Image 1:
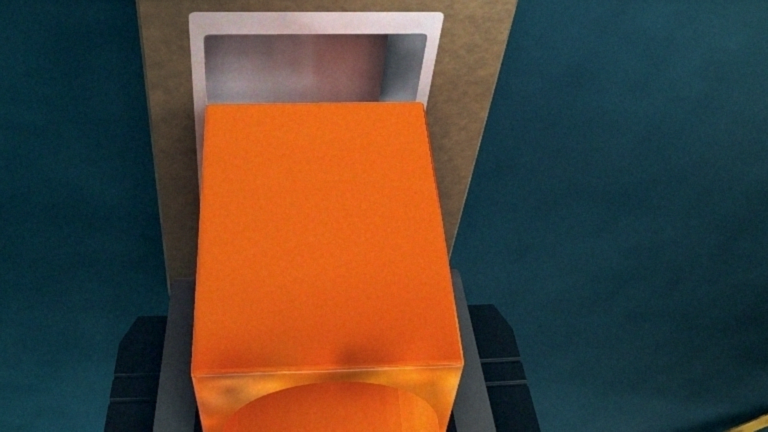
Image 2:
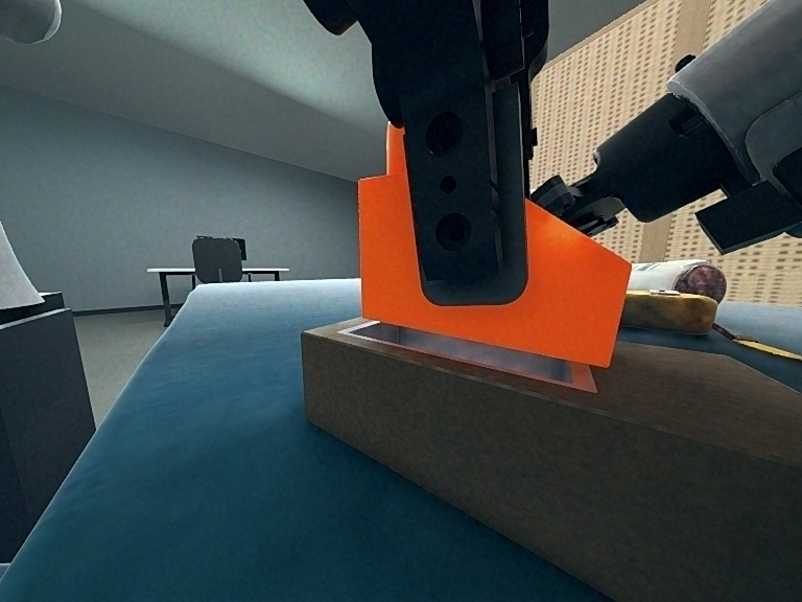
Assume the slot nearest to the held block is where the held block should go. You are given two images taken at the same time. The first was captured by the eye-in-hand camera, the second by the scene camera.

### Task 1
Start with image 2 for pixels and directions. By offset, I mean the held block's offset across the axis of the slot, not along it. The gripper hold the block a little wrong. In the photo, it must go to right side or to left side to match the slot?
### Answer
Left side
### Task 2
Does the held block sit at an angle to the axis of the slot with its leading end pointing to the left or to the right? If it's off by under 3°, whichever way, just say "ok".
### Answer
ok
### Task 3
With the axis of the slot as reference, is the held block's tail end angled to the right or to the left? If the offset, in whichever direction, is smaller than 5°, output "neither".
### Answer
neither
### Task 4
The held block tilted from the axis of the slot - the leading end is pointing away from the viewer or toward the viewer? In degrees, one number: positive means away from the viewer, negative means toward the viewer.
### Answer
4
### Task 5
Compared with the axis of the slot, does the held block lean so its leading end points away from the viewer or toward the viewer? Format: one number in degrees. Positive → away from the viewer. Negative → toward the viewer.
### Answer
4
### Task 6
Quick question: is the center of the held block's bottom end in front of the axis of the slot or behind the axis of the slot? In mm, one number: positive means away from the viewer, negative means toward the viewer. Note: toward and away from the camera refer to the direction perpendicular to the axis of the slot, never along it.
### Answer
-0.8
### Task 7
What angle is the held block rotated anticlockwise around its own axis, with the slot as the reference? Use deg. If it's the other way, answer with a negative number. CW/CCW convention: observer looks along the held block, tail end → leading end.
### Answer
3
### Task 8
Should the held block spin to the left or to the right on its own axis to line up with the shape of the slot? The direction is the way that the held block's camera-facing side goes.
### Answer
Left
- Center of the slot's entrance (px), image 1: (307, 190)
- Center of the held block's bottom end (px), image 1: (314, 238)
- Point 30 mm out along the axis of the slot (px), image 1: (328, 349)
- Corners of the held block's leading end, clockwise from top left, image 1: (205, 101), (424, 99), (392, 334), (234, 340)
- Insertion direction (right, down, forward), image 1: [-0.15, -0.75, 0.64]
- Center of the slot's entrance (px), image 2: (450, 337)
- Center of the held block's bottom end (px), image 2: (469, 322)
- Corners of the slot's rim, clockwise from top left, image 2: (347, 332), (397, 316), (566, 342), (573, 384)
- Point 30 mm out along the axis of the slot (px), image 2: (454, 241)
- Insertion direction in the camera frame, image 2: [-0.01, 0.99, 0.15]
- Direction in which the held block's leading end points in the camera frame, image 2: [-0.01, 0.97, 0.23]
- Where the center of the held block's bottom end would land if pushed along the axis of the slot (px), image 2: (468, 339)
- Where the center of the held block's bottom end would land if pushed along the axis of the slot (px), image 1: (311, 212)
